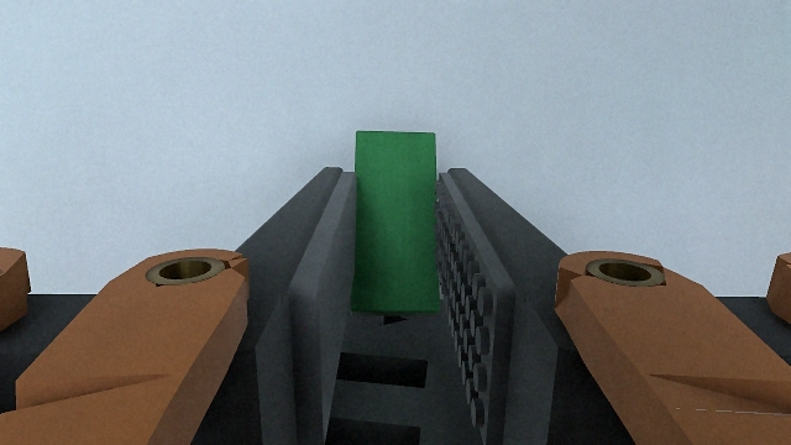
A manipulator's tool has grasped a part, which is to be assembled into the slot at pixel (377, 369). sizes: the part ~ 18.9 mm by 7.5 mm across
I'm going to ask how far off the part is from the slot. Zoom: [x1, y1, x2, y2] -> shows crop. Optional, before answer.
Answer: [160, 75, 530, 445]
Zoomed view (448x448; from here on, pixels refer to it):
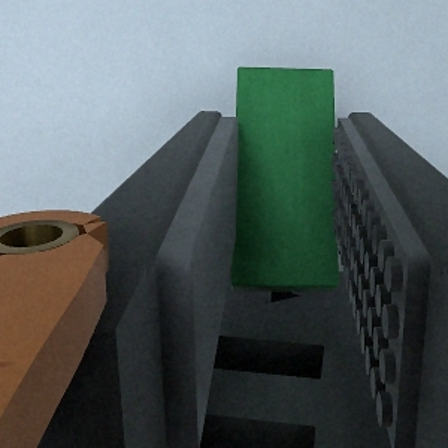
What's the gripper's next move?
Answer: Tilt the part's tail end 42° to the near side, pivoting on its leading end. Turn it 10° clockwise, as seen from its tail end. Shift the part 3.4 mm left and 11.1 mm to the near side. Then push it straight in.
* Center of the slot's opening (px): (264, 356)
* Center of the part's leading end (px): (284, 289)
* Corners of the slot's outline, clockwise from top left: (212, 334), (324, 345), (320, 379), (200, 367)
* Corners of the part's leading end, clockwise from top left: (230, 286), (339, 287), (333, 292), (231, 291)
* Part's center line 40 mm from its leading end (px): (284, 87)
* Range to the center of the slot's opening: 10.4 cm
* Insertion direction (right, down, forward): [-0.01, 0.91, 0.41]
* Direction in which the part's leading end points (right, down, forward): [0.00, 0.95, -0.30]
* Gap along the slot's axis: 5.5 mm
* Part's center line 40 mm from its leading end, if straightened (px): (287, 69)
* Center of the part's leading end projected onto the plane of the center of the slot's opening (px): (283, 314)
